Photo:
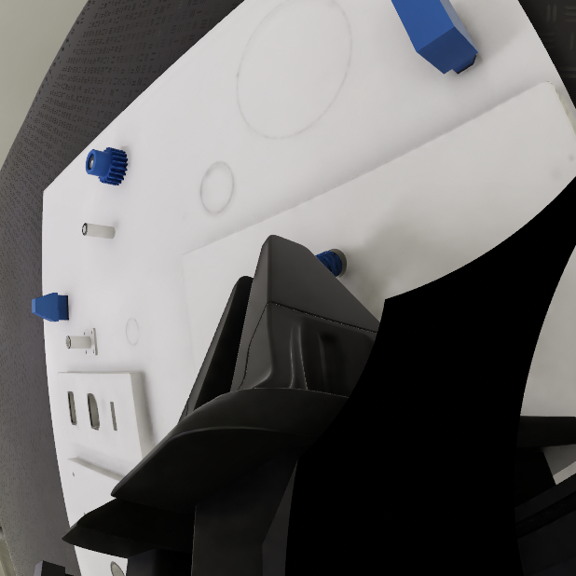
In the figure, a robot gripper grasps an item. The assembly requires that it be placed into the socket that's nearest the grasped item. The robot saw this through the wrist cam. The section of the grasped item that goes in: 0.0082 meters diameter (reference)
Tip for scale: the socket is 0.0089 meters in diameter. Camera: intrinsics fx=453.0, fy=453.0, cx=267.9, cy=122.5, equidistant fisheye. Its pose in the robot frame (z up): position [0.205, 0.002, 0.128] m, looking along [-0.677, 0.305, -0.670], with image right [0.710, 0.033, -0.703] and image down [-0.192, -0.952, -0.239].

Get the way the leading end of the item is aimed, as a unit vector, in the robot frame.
[-0.11, 0.24, -0.96]
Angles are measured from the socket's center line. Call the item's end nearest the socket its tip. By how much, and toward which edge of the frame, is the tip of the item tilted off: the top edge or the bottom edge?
14° toward the top edge
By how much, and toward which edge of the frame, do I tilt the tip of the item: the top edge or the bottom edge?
14° toward the bottom edge
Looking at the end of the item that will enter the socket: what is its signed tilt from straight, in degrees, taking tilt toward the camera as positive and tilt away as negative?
-7°
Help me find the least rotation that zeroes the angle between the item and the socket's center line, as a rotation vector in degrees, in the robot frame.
[-14, -7, 0]
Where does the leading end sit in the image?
[330, 264]
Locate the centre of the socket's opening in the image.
[333, 264]
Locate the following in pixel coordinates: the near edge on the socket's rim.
[346, 264]
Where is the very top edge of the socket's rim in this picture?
[333, 248]
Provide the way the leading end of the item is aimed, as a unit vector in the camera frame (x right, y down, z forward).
[0.60, 0.02, 0.80]
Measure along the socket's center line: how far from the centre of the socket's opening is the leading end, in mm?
1.7 mm
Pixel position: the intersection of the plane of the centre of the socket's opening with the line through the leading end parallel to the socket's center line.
[333, 264]
